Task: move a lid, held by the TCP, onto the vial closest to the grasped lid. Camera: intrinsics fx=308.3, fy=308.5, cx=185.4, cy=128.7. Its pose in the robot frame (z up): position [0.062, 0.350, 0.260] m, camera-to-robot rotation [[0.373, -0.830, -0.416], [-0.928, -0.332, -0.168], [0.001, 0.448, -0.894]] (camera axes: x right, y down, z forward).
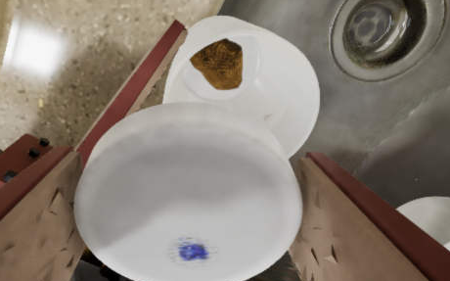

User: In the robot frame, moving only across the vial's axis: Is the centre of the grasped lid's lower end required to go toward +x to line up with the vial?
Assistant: Yes
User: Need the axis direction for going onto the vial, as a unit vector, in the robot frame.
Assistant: [0.00, 0.00, -1.00]
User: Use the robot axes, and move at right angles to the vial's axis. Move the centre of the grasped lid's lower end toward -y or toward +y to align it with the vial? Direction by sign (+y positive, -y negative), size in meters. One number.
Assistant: -0.008
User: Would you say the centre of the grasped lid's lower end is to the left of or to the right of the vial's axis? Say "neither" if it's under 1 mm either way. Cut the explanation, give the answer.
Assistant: Left
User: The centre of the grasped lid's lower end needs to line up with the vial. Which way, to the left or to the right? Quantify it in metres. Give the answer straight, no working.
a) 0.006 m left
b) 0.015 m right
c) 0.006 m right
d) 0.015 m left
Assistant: b
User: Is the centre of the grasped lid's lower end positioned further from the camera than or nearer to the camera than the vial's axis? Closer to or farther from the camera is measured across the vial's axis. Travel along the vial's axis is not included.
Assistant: Further
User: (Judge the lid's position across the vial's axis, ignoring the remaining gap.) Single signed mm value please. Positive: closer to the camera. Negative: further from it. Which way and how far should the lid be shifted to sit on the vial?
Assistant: 8
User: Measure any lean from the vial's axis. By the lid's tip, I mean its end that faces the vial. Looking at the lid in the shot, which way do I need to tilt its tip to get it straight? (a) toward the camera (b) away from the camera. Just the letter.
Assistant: b
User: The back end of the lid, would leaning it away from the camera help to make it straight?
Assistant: No
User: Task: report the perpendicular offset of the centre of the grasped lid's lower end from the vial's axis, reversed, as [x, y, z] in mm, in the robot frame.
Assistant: [15.0, -8.4, 0.0]
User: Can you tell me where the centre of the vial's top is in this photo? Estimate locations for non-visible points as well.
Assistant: (241, 112)
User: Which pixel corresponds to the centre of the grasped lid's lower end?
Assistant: (188, 192)
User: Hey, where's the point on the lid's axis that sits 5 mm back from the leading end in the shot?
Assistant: (188, 209)
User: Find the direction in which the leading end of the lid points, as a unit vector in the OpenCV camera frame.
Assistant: [0.01, -0.51, 0.86]
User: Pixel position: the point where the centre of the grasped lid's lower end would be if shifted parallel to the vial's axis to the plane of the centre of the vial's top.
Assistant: (187, 149)
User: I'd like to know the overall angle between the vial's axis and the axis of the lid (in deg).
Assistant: 4 degrees
